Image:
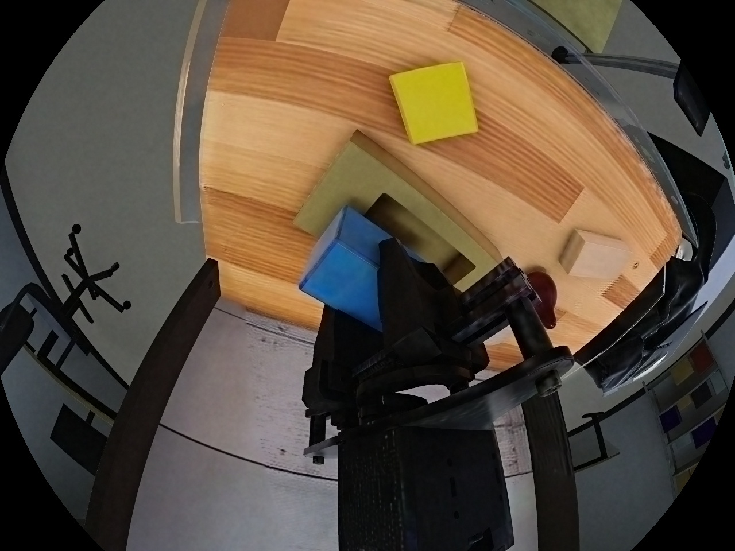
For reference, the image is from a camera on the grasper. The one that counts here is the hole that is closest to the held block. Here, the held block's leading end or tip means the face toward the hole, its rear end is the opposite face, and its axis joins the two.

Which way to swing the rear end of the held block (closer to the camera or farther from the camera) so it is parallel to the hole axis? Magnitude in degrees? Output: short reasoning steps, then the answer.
If it were straight, the held block would be seen about 38° from end-on
It's seen about 36° from end-on
Its rear end leans 38 - 36 = 2° closer to the camera, so its leading end points farther from the camera
=> Farther, 2°
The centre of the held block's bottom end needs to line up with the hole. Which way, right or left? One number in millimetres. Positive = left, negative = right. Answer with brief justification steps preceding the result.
Leading end at (381, 262), hole at (414, 253)
Gap along the axis ≈ 8.3 mm
Pushed straight in, it lands at (382, 251)
Its miss has a component of 31.8 px left
Scale that way ≈ 2.04 px/mm
Offset = 31.8 / 2.04 = 15.6 mm
=> -15.6
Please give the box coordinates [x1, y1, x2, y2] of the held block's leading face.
[311, 202, 447, 307]
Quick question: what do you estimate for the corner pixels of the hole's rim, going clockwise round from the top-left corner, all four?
(384, 191), (477, 267), (435, 299), (342, 239)
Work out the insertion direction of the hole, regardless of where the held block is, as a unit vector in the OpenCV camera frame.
[0.07, -0.66, 0.75]
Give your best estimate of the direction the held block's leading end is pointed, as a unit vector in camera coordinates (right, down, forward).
[0.06, -0.63, 0.77]
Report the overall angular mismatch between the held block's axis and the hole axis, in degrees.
2°
